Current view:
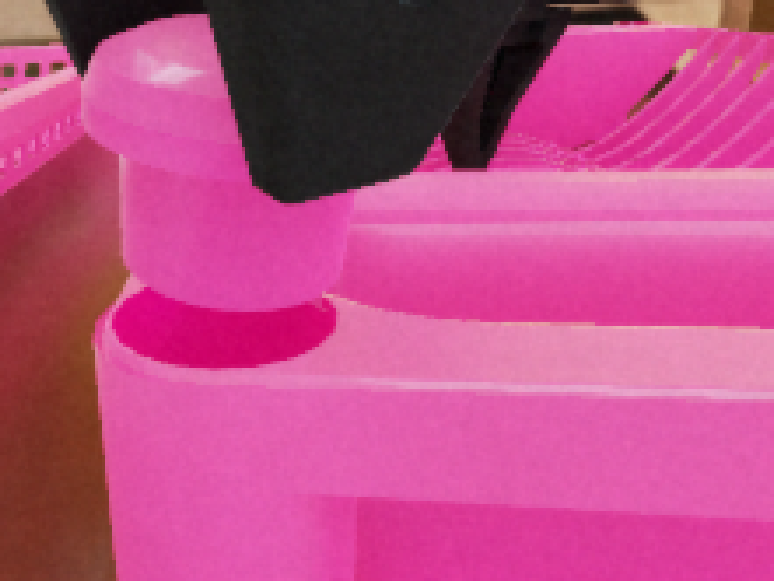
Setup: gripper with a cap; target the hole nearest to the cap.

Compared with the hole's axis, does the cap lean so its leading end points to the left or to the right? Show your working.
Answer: Leading end at [230, 251]
10 mm back along its center line: [238, 159]
If it were straight, that would be at [227, 154]
The difference has a component of 10.6 px to the right
At about 10.46 px/mm, that's 10.6 / 10.46 = 1.0 mm
Its tail end leans asin(1.0 / 10) = 6° that way, so its leading end points to the left
Answer: Left
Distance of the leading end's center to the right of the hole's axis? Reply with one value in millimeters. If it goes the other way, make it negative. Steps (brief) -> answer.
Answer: Leading end at [230, 251], hole at [223, 315]
Gap along the axis ≈ 7.8 mm
Pushed straight in, it lands at [232, 322]
Its miss has a component of 9.5 px to the right
Scale that way ≈ 9.55 px/mm
Offset = 9.5 / 9.55 = 1.0 mm
Answer: 1.0
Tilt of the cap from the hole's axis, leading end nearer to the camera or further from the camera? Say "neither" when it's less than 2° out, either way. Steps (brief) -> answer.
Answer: Leading end at [230, 251]
10 mm back along its center line: [238, 159]
If it were straight, that would be at [227, 154]
The difference has a component of 3.5 px nearer to the camera
At about 2.21 px/mm, that's 3.5 / 2.21 = 1.6 mm
Its tail end leans asin(1.6 / 10) = 9° that way, so its leading end points further from the camera
Answer: Further
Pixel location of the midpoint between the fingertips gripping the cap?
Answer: [226, 128]
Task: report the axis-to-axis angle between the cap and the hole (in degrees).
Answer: 11°
